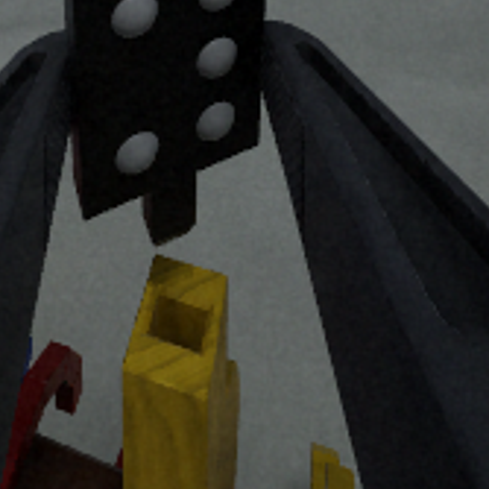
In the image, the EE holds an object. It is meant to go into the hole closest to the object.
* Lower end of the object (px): (169, 231)
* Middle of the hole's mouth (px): (178, 317)
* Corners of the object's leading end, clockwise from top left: (145, 228), (183, 210), (192, 234), (153, 253)
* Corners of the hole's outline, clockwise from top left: (156, 286), (211, 303), (202, 352), (143, 331)
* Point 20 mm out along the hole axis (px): (178, 211)
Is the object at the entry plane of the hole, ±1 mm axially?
No
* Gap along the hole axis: 15.8 mm
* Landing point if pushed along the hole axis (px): (169, 314)
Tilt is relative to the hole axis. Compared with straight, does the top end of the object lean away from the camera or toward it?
toward
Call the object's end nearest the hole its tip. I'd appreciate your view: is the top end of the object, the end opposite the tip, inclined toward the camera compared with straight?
Yes
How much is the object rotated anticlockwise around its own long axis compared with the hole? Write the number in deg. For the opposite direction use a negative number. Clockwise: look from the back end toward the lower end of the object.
38
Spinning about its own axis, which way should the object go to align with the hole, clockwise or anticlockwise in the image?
It should go clockwise.
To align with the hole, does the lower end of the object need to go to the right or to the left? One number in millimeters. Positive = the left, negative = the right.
-1.5
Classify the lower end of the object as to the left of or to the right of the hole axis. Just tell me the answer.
Left
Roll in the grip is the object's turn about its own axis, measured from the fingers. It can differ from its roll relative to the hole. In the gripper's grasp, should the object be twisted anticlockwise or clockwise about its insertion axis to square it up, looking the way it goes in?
Clockwise
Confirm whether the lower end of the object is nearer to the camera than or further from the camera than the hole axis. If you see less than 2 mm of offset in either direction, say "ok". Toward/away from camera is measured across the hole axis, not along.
ok
